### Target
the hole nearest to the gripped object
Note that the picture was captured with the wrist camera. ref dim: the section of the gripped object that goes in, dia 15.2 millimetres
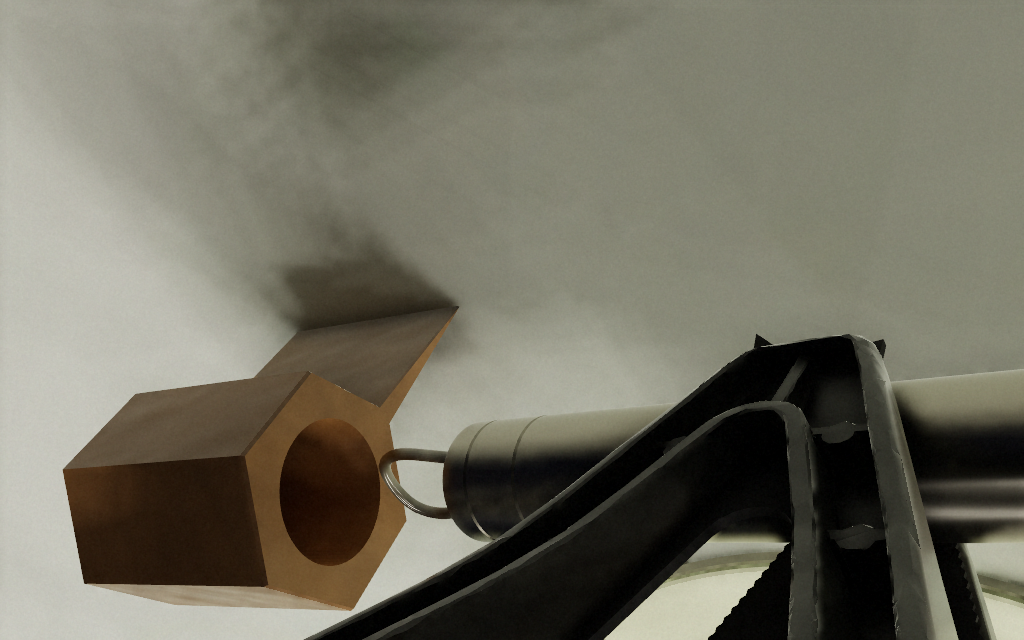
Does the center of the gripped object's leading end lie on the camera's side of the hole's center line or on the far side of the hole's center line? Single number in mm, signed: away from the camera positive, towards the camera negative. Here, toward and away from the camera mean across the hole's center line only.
6.0
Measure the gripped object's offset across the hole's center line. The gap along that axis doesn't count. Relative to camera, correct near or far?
Near
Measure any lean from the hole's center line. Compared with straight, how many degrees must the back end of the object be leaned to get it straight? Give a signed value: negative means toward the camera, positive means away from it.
+7°
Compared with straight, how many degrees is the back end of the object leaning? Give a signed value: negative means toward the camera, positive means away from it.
-7°
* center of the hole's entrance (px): (332, 491)
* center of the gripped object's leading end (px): (389, 485)
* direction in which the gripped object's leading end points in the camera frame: [-0.76, 0.14, 0.63]
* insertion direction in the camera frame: [-0.84, 0.12, 0.54]
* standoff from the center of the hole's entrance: 5.0 mm
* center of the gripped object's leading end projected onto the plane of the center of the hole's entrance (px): (362, 487)
